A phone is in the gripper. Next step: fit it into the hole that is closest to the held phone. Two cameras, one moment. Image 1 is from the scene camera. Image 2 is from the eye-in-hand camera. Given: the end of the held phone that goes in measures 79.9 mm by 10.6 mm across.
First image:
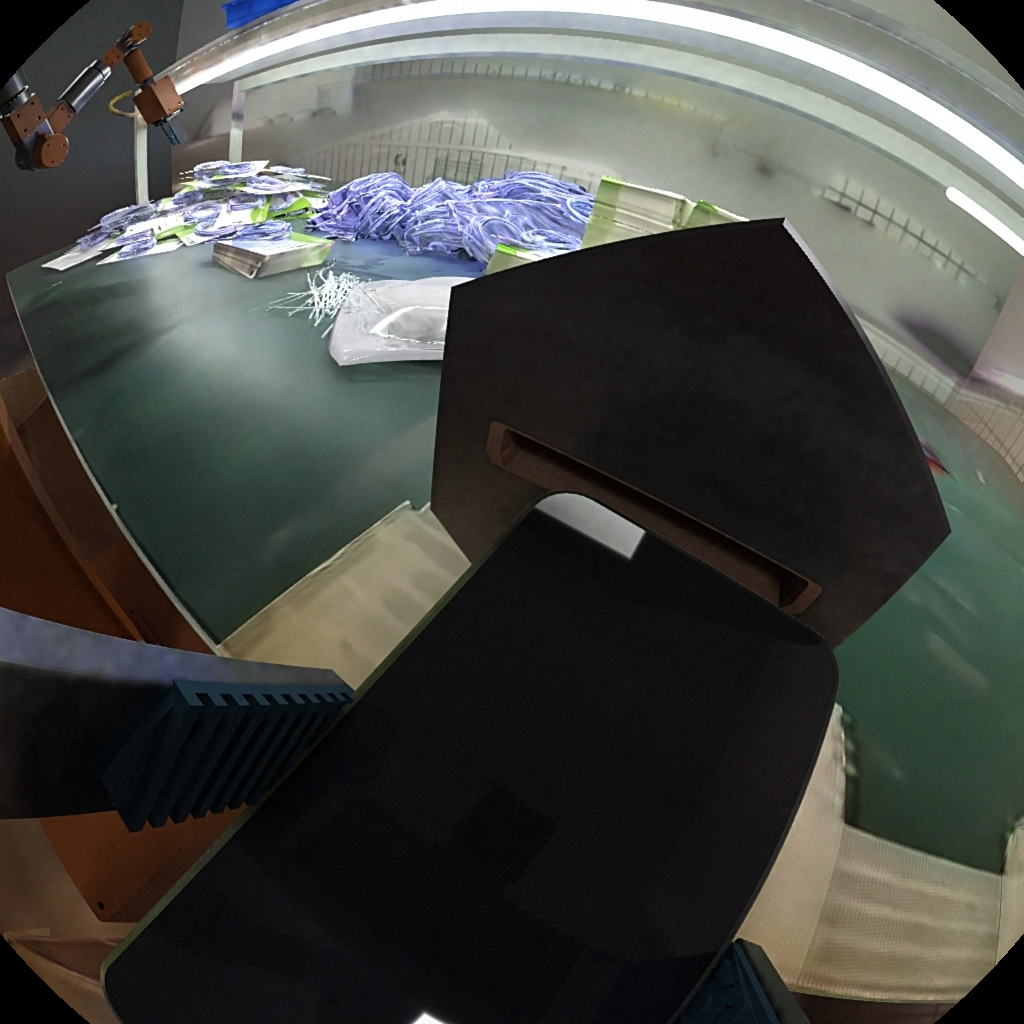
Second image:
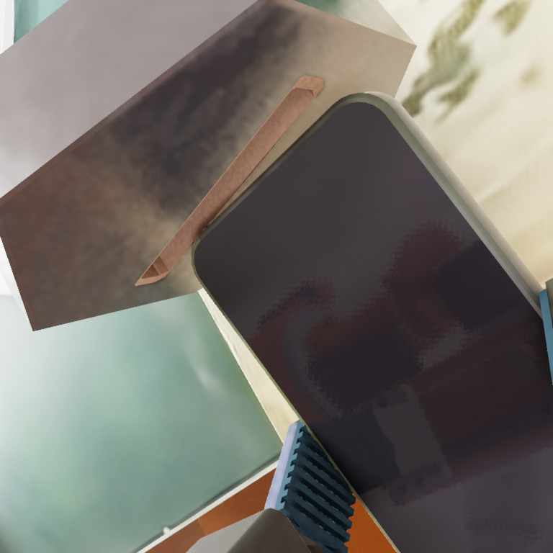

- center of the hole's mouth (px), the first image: (651, 520)
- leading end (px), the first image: (701, 573)
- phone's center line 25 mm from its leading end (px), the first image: (653, 663)
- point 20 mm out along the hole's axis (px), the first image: (625, 577)
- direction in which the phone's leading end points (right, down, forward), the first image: [0.59, -0.63, 0.52]
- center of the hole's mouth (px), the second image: (220, 194)
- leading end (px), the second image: (266, 173)
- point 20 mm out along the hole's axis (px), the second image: (257, 248)
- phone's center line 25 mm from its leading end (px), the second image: (320, 245)
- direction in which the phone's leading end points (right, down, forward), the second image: [-0.59, -0.80, 0.05]
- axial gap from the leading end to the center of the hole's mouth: 5.8 mm
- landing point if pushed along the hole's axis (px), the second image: (255, 157)
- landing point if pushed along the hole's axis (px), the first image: (706, 556)
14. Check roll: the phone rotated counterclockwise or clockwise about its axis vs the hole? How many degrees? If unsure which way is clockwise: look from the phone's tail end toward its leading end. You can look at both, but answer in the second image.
0.8° counterclockwise
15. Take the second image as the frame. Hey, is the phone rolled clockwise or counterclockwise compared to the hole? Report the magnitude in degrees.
0.8° counterclockwise
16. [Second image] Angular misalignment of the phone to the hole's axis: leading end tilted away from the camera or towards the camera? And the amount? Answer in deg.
12.1° towards
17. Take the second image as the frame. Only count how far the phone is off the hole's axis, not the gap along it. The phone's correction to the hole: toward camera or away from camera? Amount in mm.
Away from camera, 6.4 mm.
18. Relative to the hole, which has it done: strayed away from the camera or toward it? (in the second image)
toward
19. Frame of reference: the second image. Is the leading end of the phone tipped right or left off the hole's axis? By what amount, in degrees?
1.2° left
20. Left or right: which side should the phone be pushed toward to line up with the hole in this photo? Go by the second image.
left
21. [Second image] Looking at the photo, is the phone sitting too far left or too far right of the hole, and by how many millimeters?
Too far right, 14.1 mm
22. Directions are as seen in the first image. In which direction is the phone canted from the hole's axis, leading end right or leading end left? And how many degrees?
7.0° right
